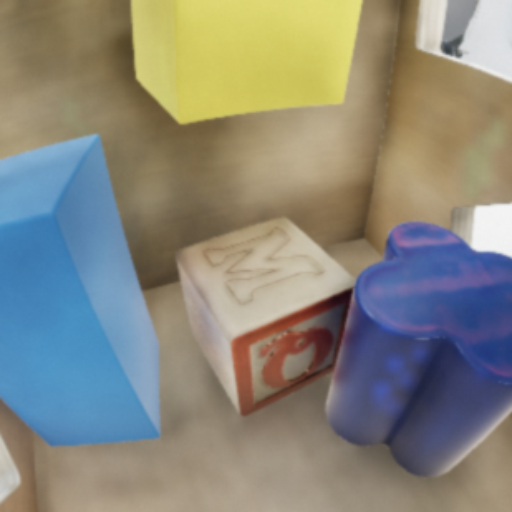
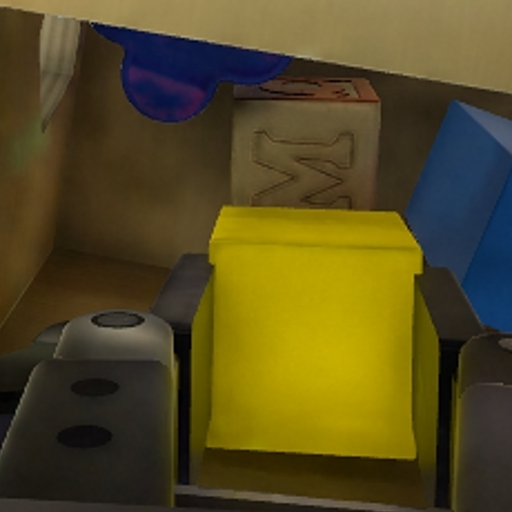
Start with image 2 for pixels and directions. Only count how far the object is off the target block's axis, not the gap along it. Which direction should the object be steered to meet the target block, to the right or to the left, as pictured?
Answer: It should be steered to the right.
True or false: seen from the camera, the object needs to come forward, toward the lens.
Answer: True
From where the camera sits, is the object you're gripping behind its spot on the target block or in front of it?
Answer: Behind
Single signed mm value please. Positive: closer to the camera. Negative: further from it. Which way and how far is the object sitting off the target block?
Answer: -12.6
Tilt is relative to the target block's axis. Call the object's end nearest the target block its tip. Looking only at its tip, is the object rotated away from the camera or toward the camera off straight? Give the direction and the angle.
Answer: Away from the camera, 6°
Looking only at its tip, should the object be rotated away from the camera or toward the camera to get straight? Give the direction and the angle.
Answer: Toward the camera, 6°
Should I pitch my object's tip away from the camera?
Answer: No.
